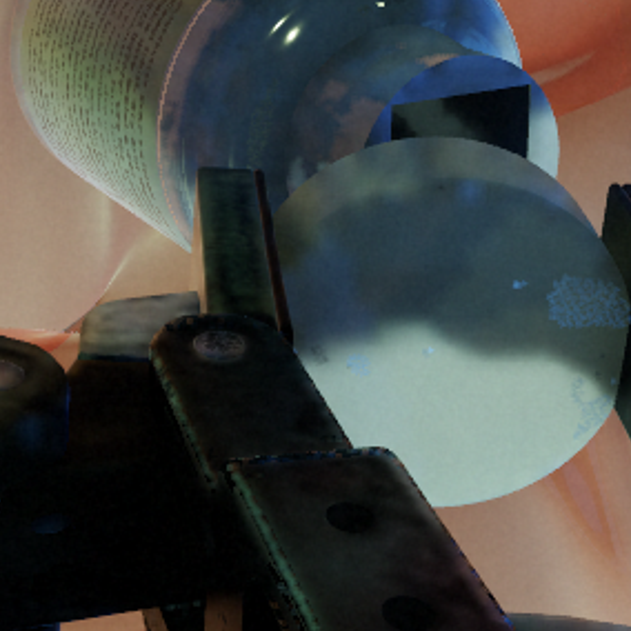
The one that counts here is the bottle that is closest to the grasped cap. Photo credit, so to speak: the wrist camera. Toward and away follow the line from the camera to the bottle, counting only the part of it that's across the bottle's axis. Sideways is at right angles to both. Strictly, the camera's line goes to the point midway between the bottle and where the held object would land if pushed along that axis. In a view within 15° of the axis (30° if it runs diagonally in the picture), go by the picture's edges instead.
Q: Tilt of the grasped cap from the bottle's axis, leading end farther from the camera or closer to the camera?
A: Farther

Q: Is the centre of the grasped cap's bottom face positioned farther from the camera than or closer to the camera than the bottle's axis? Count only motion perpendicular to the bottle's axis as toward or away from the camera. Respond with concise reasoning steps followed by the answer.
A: Leading end at [422, 300], bottle at [459, 174]
Gap along the axis ≈ 20.8 mm
Pushed straight on, it lands at [321, 241]
Its miss has a component of 91.8 px closer to the camera
Scale that way ≈ 6.38 px/mm
Offset = 91.8 / 6.38 = 14.4 mm
So: Closer

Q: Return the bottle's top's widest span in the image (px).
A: 246

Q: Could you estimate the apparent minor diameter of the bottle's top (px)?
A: 190

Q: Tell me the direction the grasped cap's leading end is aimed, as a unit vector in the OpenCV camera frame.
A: [0.06, -0.36, 0.93]

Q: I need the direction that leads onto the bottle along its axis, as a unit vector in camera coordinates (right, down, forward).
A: [-0.37, -0.23, 0.90]

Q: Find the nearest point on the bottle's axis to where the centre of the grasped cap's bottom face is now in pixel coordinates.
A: [572, 223]
